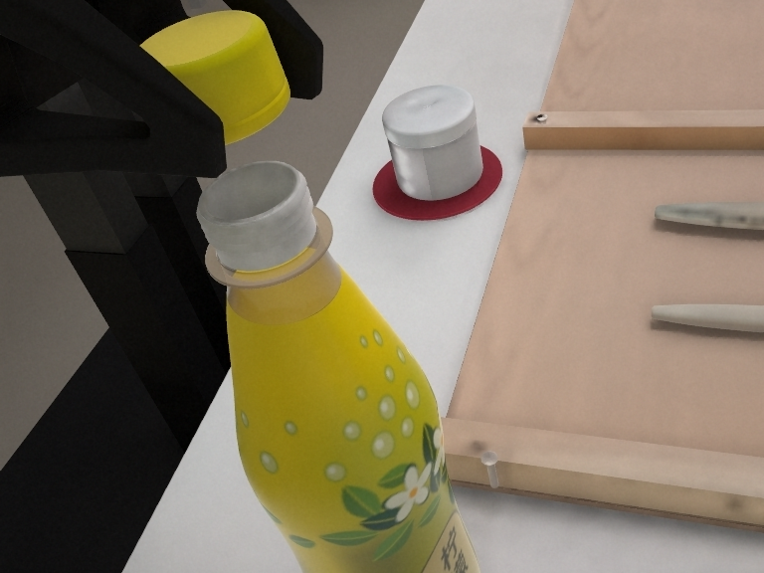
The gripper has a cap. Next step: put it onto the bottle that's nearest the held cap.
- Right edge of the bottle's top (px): (300, 172)
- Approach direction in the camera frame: [0.20, 0.73, 0.65]
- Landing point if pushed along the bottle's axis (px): (250, 184)
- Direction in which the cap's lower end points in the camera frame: [0.22, 0.75, 0.63]
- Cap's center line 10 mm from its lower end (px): (207, 72)
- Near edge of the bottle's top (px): (259, 219)

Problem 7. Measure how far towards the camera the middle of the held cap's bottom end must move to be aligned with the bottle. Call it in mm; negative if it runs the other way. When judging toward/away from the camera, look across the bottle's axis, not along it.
+2

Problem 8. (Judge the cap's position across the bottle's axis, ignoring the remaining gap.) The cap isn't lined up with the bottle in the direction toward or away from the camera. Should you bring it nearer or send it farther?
Nearer
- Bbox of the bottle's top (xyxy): [197, 159, 301, 225]

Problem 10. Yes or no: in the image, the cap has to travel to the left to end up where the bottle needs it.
Yes

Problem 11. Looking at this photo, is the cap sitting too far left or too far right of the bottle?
It's sitting too far right.
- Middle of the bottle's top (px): (249, 191)
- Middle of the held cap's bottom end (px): (223, 113)

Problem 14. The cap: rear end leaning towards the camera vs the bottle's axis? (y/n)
No

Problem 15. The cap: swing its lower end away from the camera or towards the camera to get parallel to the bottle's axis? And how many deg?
2° away
